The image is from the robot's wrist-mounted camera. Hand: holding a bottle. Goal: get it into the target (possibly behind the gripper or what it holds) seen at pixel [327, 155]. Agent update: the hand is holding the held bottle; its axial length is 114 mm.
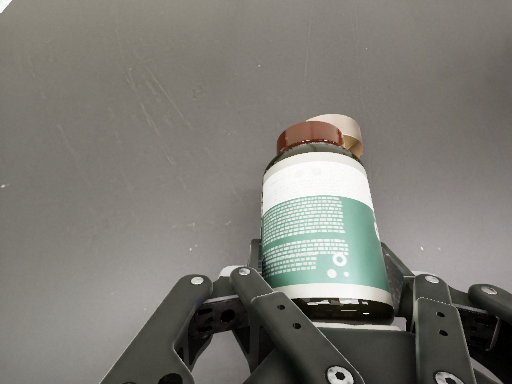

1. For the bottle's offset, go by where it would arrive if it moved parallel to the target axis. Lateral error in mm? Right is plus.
-11.6 mm
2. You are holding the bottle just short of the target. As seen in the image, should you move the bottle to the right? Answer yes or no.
Yes
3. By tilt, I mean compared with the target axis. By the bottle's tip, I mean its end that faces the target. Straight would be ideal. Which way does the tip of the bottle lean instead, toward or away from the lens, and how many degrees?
Away from the lens, 3.7°
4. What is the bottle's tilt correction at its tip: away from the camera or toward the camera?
The tip needs 3.7° toward the camera.
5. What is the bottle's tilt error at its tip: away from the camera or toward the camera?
The tip is off by 3.7° away from the camera.
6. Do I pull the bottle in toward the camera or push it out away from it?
Push it out away from the camera, 27.5 mm.
